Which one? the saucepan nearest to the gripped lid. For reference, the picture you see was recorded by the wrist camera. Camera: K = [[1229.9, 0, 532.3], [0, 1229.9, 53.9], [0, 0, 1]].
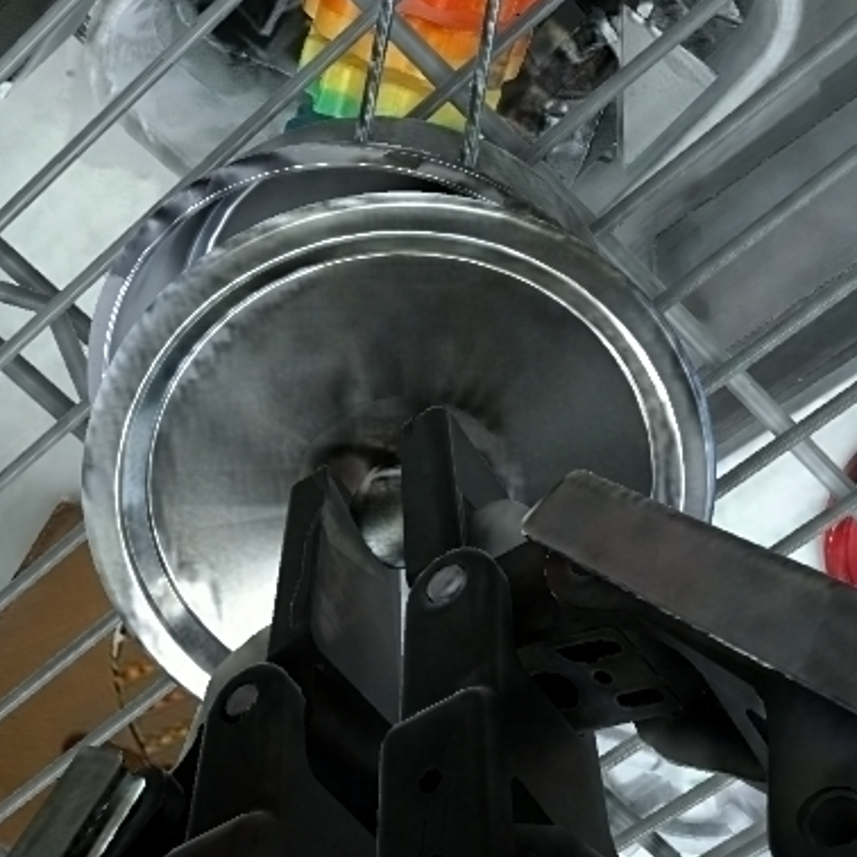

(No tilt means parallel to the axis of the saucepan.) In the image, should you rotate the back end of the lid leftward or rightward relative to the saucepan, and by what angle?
Leftward, 6°
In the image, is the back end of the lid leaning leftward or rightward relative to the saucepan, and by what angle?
Rightward, 6°
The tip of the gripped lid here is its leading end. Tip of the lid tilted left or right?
Left
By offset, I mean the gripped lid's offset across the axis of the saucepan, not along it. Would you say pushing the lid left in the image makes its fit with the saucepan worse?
No
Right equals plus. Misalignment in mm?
10.6 mm
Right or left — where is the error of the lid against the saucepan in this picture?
Right
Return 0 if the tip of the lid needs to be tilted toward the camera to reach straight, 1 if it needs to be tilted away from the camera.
0
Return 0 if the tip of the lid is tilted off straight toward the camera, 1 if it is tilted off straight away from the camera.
1
